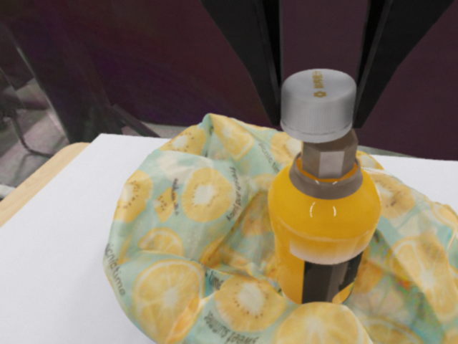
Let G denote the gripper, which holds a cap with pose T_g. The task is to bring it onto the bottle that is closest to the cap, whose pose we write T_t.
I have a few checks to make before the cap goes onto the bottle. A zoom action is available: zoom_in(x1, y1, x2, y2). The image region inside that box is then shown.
zoom_in(230, 30, 400, 200)
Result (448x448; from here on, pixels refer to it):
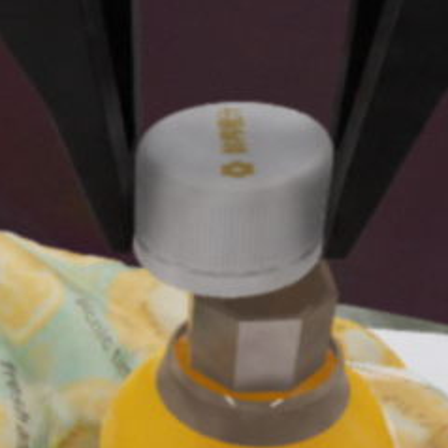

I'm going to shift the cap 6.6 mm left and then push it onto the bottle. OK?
No. That move goes the wrong way. Move the cap 6.6 mm right. Then guide it straight on.

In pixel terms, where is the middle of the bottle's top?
(260, 279)

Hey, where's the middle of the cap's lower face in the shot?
(224, 243)

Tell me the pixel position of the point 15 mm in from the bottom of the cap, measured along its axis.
(230, 164)

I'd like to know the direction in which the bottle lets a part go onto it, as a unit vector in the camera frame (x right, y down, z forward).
[0.12, 0.75, 0.64]

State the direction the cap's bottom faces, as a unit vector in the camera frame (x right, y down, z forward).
[0.13, 0.74, 0.66]

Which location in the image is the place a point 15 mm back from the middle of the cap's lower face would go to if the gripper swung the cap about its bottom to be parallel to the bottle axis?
(230, 163)

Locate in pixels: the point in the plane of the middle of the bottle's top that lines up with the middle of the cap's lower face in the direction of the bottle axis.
(222, 278)
